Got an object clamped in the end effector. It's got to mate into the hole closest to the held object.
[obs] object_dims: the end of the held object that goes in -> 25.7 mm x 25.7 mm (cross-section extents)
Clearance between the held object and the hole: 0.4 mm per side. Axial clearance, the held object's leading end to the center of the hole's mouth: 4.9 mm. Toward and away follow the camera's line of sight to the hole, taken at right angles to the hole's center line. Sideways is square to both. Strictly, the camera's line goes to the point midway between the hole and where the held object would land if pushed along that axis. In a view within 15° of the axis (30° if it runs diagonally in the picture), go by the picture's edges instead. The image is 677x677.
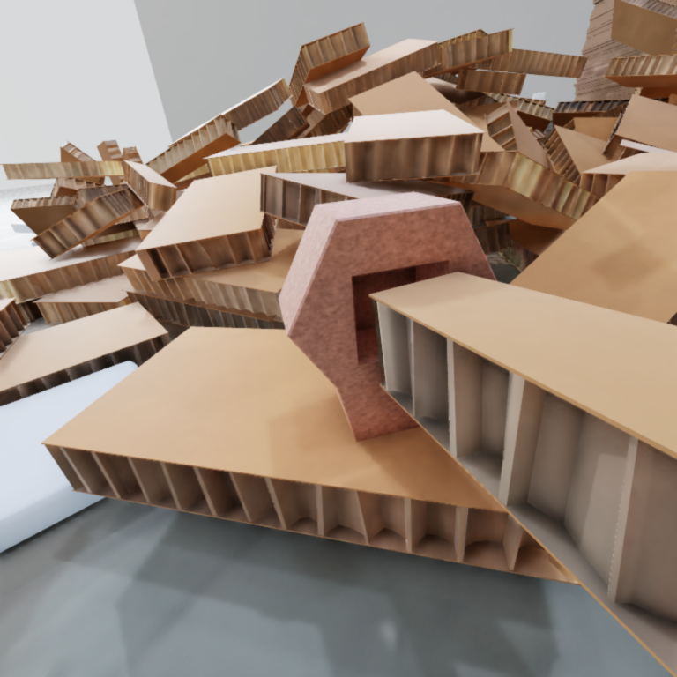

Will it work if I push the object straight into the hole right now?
Not yet. Swing the object's back end 10° left, pivoting on its leading end. Shift the object 4 mm toward the camera. Then guide it straight in.
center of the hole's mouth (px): [401, 315]
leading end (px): [417, 329]
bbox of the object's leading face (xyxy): [368, 271, 459, 385]
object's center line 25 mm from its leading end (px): [484, 366]
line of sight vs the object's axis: 37°
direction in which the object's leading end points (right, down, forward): [-0.34, -0.32, 0.88]
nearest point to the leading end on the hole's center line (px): [409, 322]
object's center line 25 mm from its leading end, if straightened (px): [469, 381]
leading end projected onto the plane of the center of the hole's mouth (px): [410, 322]
